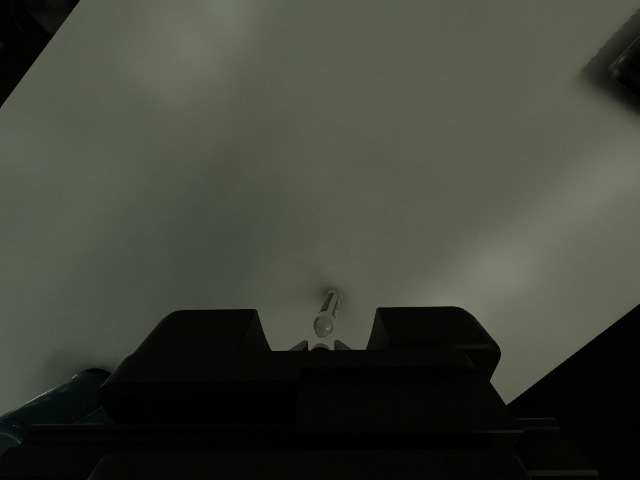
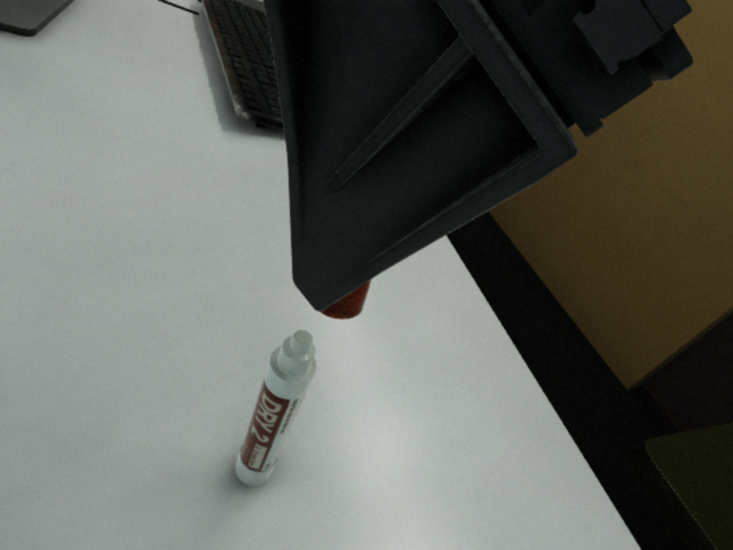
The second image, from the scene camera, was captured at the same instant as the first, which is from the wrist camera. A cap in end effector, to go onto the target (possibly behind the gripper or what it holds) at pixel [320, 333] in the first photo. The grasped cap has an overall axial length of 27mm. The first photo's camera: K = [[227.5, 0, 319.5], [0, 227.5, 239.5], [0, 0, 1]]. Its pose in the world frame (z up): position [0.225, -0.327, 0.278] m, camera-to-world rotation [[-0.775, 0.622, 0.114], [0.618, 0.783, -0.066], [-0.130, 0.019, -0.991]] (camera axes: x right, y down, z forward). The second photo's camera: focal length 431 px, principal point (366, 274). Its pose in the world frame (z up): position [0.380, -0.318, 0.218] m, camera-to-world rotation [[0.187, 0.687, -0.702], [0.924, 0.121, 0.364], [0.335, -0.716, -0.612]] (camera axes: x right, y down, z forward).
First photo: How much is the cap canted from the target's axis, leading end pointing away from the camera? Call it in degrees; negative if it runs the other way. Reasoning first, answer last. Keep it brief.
If it were straight, the cap would be seen about 29° from end-on
It's seen about 15° from end-on
Its rear end leans 29 - 15 = 14° nearer to the camera, so its leading end points further from the camera
Final answer: 14
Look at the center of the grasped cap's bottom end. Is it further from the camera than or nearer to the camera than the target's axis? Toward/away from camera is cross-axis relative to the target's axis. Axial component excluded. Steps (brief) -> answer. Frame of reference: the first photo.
The first photo: leading end at (321, 354), target at (320, 333)
The second photo: leading end at (339, 305), target at (303, 337)
Let g be the gap along the axis, d the offset away from the first photo's camera, and s the offset to the right in the first photo
s ≈ 4.2 mm
In the first photo it looks 12.4 mm out along the axis: 0.42 g + 0.91 d - 0.02 s = 12.4
In the second photo it looks 13.0 mm out along the axis: 0.66 g - 0.4 d + 0.64 s = 13.0
Solving: g = 18.7 mm, d = 5.1 mm
Final answer: further
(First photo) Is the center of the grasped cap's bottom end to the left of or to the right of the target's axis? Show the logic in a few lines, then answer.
Leading end at (321, 354), target at (320, 333)
Gap along the axis ≈ 18.6 mm
Pushed straight on, it lands at (324, 342)
Its miss has a component of 5.6 px to the right
Scale that way ≈ 1.32 px/mm
Offset = 5.6 / 1.32 = 4.2 mm
Final answer: right
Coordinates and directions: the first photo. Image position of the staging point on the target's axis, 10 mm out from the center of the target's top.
(318, 339)
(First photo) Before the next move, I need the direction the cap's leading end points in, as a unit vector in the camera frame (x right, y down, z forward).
[0.07, 0.21, 0.98]
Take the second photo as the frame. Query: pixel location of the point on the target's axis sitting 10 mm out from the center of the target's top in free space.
(311, 317)
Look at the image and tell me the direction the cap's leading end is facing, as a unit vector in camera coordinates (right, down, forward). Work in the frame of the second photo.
[-0.16, 0.84, 0.51]
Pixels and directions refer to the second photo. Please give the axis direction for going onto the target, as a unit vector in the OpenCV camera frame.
[-0.34, 0.72, 0.61]
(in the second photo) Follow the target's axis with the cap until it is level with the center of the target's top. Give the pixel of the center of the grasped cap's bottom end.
(322, 342)
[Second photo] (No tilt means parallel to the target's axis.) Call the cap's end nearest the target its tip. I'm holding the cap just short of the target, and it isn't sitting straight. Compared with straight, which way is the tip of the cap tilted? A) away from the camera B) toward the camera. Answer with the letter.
B
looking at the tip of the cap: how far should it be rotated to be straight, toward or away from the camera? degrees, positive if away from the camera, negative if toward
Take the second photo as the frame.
+7°
